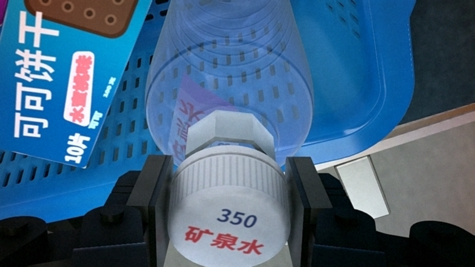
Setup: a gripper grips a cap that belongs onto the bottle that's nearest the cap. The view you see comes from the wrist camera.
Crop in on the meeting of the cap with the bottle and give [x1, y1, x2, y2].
[140, 90, 310, 260]
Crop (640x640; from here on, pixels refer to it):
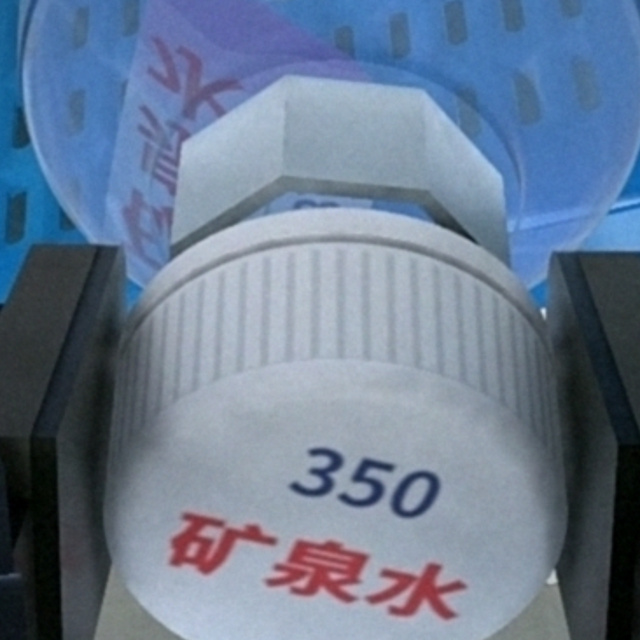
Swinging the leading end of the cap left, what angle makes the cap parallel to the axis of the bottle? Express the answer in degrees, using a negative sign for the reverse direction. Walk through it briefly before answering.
Leading end at (335, 369)
10 mm back along its center line: (335, 468)
If it were straight, that would be at (335, 462)
The difference has a component of 0.6 px right
At about 13.91 px/mm, that's 0.6 / 13.91 = 0.0 mm
Its rear end leans asin(0.0 / 10) = 0° that way
=> 0
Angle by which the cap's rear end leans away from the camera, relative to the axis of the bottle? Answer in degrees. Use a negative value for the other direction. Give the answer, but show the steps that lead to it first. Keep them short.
Leading end at (335, 369)
10 mm back along its center line: (335, 468)
If it were straight, that would be at (335, 462)
The difference has a component of 6.2 px away from the camera
At about 10.05 px/mm, that's 6.2 / 10.05 = 0.6 mm
Its rear end leans asin(0.6 / 10) = 3° that way, so its leading end points toward the camera
=> 3
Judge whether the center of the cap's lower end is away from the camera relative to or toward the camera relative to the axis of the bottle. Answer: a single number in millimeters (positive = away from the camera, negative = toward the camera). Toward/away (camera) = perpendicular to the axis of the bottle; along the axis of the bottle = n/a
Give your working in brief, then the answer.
Leading end at (335, 369), bottle at (334, 317)
Gap along the axis ≈ 2.2 mm
Pushed straight on, it lands at (335, 350)
Its miss has a component of 32.9 px away from the camera
Scale that way ≈ 9.97 px/mm
Offset = 32.9 / 9.97 = 3.3 mm
=> 3.3
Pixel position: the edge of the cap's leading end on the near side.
(336, 204)
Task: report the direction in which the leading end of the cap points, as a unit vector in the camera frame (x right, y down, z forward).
[-0.01, -0.63, 0.77]
